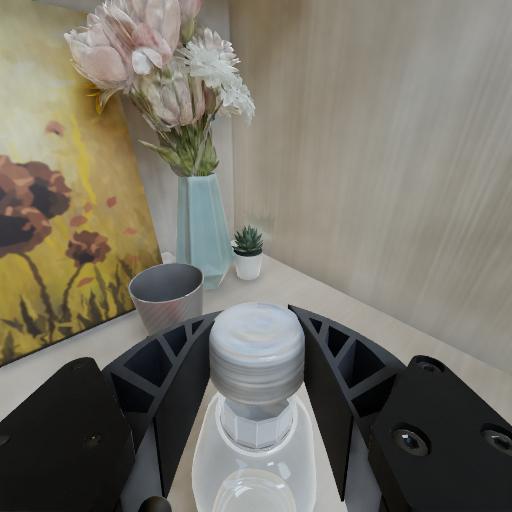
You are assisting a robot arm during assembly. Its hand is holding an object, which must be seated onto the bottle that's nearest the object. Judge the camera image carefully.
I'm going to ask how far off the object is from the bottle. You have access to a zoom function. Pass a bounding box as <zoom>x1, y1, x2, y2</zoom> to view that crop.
<zoom>170, 250, 360, 440</zoom>
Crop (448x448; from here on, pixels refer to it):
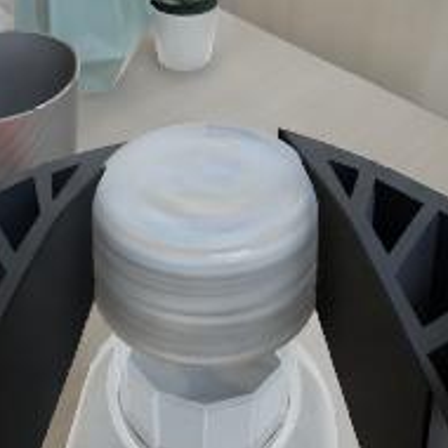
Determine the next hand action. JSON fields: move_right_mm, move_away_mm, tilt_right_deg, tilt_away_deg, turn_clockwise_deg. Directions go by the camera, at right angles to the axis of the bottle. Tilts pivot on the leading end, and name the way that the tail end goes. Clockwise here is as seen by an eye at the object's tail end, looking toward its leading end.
{"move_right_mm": 0.2, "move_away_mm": -1.9, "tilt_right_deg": 1, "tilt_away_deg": -9, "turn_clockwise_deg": 0}
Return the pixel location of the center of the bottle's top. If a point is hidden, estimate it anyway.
(206, 314)
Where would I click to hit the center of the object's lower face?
(206, 271)
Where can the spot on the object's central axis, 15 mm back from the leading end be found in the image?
(205, 203)
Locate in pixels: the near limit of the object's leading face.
(203, 373)
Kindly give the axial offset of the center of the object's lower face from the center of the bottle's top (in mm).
9.4
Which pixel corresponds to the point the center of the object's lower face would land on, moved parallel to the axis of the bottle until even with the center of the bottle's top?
(205, 305)
